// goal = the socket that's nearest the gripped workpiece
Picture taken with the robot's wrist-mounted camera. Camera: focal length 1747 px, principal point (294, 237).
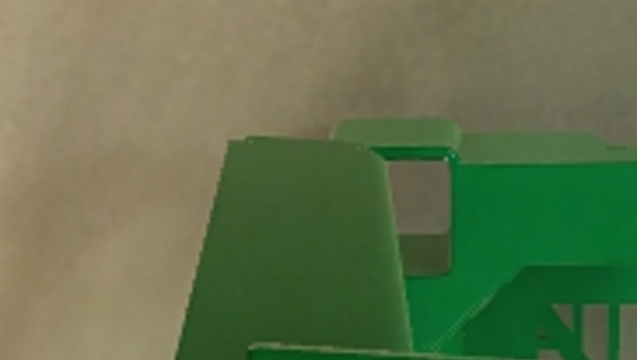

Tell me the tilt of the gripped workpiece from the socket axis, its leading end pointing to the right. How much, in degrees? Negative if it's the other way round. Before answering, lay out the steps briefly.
Leading end at (305, 199)
50 mm back along its center line: (299, 325)
If it were straight, that would be at (262, 300)
The difference has a component of 36.2 px to the right
At about 10.12 px/mm, that's 36.2 / 10.12 = 3.6 mm
Its tail end leans asin(3.6 / 50) = 4° that way, so its leading end points to the left
Answer: -4
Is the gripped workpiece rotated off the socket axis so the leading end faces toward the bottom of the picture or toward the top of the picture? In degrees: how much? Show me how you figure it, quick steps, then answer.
Leading end at (305, 199)
50 mm back along its center line: (299, 325)
If it were straight, that would be at (262, 300)
The difference has a component of 24.8 px toward the bottom of the picture
At about 9.81 px/mm, that's 24.8 / 9.81 = 2.5 mm
Its tail end leans asin(2.5 / 50) = 3° that way, so its leading end points toward the top of the picture
Answer: Up, 3°
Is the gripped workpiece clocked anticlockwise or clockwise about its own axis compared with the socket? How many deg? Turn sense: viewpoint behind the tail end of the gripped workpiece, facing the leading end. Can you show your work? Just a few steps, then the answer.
Across its leading end, its midline runs from (243, 195) to (367, 202)
Matched to the socket, that would run from (243, 200) to (367, 197)
So it's rolled about 6° clockwise
Answer: Clockwise, 6°
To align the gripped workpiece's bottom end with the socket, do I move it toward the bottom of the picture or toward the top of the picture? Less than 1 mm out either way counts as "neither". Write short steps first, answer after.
Leading end at (305, 199), socket at (390, 218)
Gap along the axis ≈ 11.2 mm
Pushed straight in, it lands at (312, 182)
Its miss has a component of 34.6 px toward the top of the picture
Scale that way ≈ 7.4 px/mm
Offset = 34.6 / 7.4 = 4.7 mm
Answer: Down
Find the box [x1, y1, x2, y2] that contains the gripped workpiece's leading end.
[240, 134, 371, 262]
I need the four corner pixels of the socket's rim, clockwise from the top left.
(327, 159), (450, 157), (452, 276), (330, 277)
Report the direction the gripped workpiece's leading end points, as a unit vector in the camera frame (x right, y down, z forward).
[0.02, -0.27, 0.96]
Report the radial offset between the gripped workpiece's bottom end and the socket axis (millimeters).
11.3 mm
